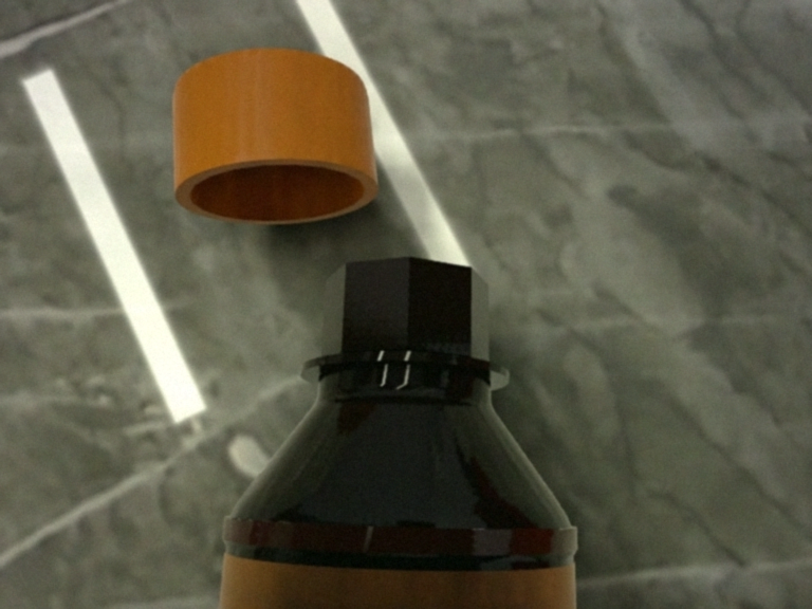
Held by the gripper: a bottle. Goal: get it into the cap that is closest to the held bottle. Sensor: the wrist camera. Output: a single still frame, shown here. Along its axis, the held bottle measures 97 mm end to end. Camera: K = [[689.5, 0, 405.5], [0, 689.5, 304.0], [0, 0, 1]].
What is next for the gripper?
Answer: Tilt the bottle's tail end 7.3° right and 6.4° to the far side, pivoting on its leading end. Shift the bottle 17.1 mm left. Then push it straight in.
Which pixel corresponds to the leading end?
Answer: (407, 281)
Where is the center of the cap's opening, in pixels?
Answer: (279, 196)
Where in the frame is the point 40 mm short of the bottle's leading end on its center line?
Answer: (398, 584)
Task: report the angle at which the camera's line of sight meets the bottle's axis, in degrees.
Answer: 72.2°
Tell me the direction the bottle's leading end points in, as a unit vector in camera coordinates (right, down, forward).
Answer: [0.03, -0.96, 0.27]
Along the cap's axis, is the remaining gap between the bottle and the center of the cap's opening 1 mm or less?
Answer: no
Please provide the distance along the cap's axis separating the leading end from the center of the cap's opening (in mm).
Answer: 13.7 mm
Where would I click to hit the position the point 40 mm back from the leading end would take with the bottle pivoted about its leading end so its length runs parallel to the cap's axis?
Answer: (434, 577)
